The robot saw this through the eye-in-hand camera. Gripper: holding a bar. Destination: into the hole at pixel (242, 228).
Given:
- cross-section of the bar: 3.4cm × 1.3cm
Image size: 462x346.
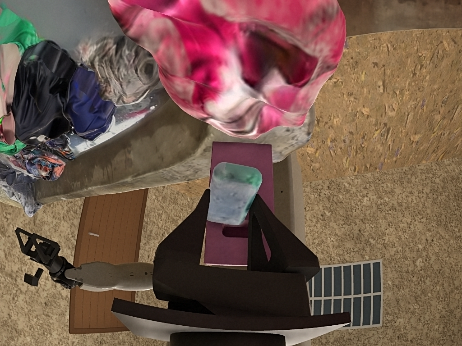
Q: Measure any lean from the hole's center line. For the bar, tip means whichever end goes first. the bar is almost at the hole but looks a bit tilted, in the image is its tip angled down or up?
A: its tip is angled down.
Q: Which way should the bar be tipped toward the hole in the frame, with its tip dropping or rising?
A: rising
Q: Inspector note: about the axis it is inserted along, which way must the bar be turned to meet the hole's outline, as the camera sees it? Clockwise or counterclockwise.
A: counterclockwise
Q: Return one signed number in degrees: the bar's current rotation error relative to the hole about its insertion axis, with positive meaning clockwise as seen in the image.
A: 3.0
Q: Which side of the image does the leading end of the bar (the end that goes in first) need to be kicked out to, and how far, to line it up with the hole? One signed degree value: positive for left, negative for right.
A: -10.0°
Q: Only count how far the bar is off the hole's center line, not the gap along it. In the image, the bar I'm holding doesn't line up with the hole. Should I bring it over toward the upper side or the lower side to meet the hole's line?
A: lower
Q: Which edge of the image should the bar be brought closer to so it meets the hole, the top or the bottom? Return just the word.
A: bottom
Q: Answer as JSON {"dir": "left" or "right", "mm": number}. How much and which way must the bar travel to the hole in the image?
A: {"dir": "right", "mm": 18.2}
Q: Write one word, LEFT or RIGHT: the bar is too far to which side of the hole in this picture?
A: LEFT
